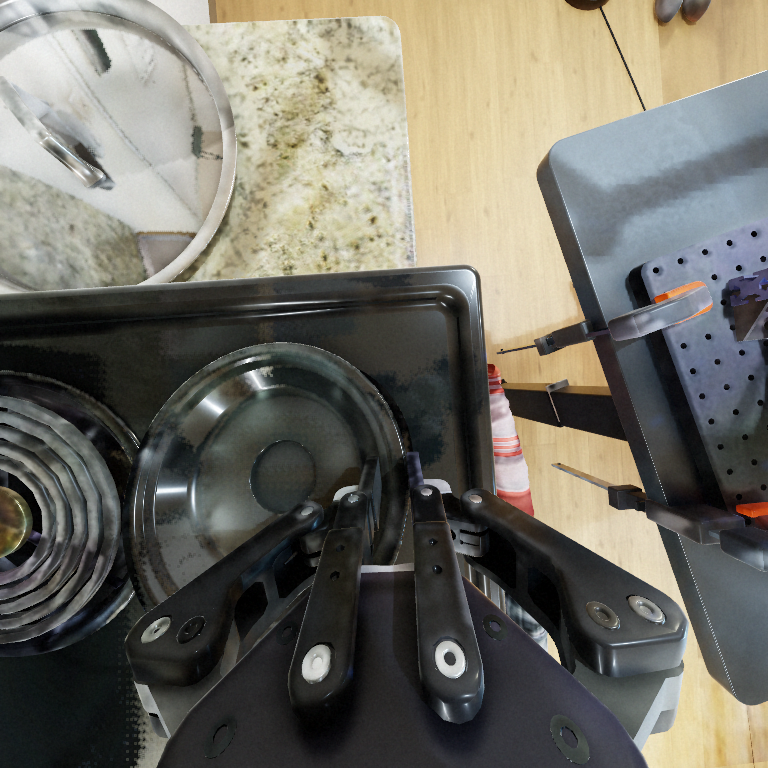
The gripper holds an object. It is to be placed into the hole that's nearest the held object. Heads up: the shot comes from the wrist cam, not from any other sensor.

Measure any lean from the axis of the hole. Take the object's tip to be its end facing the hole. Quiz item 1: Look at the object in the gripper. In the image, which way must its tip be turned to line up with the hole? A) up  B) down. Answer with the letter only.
A

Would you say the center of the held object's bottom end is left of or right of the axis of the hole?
left

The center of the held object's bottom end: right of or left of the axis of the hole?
left

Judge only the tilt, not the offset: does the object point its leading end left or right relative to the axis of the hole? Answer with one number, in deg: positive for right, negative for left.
7

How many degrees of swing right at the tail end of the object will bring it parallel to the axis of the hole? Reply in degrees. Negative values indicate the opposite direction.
7

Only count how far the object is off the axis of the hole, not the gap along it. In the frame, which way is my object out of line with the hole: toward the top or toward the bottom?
bottom

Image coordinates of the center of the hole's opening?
[310, 459]

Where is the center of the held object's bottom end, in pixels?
[285, 475]

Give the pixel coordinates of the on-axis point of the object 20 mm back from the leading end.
[272, 476]

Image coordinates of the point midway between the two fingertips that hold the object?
[393, 469]

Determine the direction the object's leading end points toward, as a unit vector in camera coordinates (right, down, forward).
[0.09, 0.29, 0.95]

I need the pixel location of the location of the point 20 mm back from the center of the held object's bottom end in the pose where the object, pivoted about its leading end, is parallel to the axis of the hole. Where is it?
[274, 486]

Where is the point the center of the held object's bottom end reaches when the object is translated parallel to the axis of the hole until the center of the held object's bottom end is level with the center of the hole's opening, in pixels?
[293, 467]
